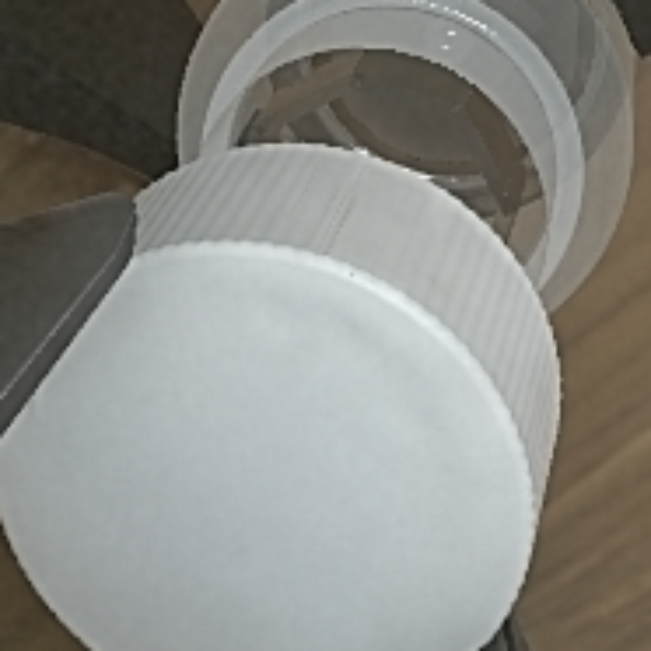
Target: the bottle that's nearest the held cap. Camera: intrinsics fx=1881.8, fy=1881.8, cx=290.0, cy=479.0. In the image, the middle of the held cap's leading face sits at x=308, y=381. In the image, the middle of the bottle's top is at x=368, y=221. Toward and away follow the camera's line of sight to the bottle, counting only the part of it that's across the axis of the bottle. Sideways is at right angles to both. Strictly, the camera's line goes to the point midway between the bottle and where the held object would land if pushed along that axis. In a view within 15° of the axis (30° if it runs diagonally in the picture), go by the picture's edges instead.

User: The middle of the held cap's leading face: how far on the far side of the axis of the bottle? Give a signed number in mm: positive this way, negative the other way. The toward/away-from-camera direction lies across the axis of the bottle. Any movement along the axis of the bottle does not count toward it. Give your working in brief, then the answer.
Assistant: Leading end at x=308, y=381, bottle at x=368, y=221
Gap along the axis ≈ 32.1 mm
Pushed straight on, it lands at x=367, y=242
Its miss has a component of 20.1 px away from the camera
Scale that way ≈ 10.73 px/mm
Offset = 20.1 / 10.73 = 1.9 mm
Answer: 1.9
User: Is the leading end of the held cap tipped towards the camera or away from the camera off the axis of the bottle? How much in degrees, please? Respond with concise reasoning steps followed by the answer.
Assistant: If it were straight, the held cap would be seen about 24° from end-on
It's seen about 30° from end-on
Its tail end leans 30 - 24 = 6° away from the camera, so its leading end points towards the camera
Answer: 6 deg towards
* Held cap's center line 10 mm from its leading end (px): x=279, y=446
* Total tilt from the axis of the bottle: 5 deg
